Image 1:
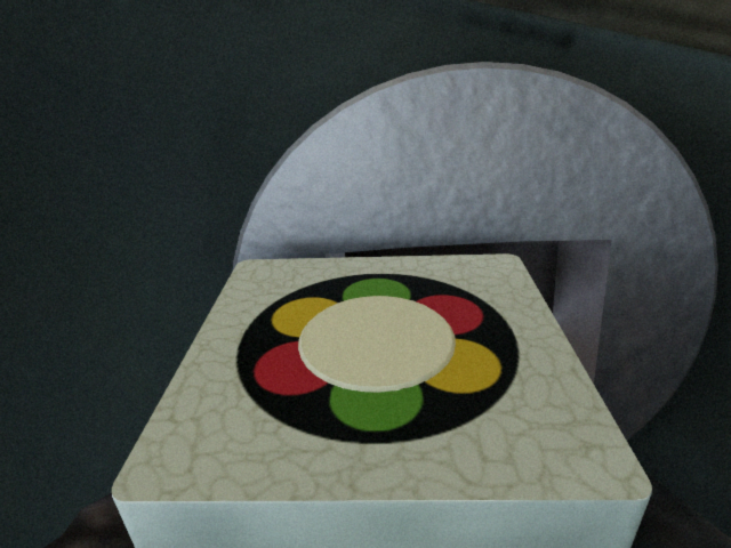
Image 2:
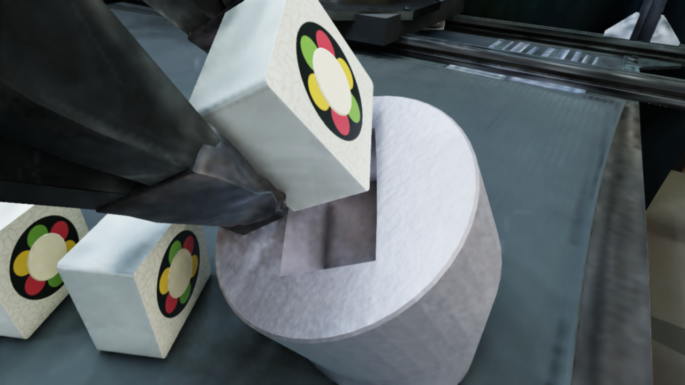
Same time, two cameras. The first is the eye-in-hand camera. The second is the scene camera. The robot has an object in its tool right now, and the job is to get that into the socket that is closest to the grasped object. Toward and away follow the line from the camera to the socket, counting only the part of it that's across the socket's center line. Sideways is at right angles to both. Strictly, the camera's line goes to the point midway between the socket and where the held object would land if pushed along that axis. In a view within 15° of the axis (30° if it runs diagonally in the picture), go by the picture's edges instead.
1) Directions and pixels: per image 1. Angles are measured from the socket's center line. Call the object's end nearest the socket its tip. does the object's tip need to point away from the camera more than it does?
yes
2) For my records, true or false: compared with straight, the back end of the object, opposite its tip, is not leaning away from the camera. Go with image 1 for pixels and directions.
False
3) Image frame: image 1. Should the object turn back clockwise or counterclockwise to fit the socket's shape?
counterclockwise
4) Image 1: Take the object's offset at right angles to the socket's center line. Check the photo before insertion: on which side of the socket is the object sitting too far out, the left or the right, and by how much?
The left, 13.0 mm
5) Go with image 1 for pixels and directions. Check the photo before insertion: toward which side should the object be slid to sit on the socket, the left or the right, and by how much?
The right, 13.0 mm
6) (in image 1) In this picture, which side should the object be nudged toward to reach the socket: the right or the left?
It should be nudged toward the right.
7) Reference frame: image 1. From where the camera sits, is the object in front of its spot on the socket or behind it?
in front
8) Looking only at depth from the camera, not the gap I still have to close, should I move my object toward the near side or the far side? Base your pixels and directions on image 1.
Toward the far side.
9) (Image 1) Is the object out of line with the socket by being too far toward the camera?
Yes
